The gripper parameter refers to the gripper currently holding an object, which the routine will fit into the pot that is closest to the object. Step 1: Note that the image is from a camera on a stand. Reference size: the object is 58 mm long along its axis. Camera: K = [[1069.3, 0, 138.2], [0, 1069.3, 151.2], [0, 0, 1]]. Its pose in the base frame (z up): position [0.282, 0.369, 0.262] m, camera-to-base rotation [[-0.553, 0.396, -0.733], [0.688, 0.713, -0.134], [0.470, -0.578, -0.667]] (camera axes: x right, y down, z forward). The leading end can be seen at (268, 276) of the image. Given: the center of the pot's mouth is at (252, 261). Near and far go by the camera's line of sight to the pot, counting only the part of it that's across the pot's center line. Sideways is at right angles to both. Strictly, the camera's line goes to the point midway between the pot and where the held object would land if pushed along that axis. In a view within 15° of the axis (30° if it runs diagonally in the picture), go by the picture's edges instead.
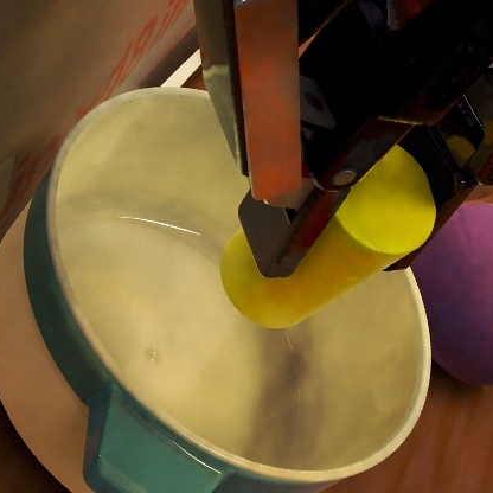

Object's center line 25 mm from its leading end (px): (312, 244)
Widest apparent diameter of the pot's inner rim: 439 px
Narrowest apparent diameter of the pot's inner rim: 292 px
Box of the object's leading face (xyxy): [219, 226, 316, 329]
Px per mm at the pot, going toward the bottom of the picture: 3.6
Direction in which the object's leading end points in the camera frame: [-0.34, 0.42, 0.84]
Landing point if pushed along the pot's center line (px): (260, 284)
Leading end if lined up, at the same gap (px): (260, 254)
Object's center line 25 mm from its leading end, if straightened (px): (322, 227)
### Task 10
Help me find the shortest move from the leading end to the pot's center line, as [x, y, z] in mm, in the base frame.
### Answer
[-3.9, -5.9, 0.0]
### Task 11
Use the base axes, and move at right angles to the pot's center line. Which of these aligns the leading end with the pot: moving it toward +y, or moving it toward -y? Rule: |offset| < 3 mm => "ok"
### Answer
-y
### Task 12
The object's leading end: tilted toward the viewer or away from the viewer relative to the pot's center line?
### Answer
Away
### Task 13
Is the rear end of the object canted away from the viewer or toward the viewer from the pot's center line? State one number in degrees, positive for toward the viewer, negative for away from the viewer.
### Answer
+15
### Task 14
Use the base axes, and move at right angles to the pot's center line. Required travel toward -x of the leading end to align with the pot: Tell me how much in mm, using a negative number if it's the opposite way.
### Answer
+3.9
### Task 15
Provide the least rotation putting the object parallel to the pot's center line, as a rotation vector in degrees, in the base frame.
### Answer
[3, -15, 0]
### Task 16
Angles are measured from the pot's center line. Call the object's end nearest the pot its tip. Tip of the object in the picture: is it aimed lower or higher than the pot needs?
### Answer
higher
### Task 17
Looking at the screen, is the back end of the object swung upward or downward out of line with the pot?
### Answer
downward
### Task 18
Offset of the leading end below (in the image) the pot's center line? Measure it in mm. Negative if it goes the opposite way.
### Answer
+6.0
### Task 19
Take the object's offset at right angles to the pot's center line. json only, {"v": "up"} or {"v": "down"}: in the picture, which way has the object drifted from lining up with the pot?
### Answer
{"v": "down"}
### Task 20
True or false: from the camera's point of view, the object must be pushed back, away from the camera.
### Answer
True
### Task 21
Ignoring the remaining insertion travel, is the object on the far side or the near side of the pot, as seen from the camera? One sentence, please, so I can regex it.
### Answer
It is on the near side.
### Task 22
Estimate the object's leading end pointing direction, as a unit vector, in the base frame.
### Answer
[-0.26, -0.04, -0.96]
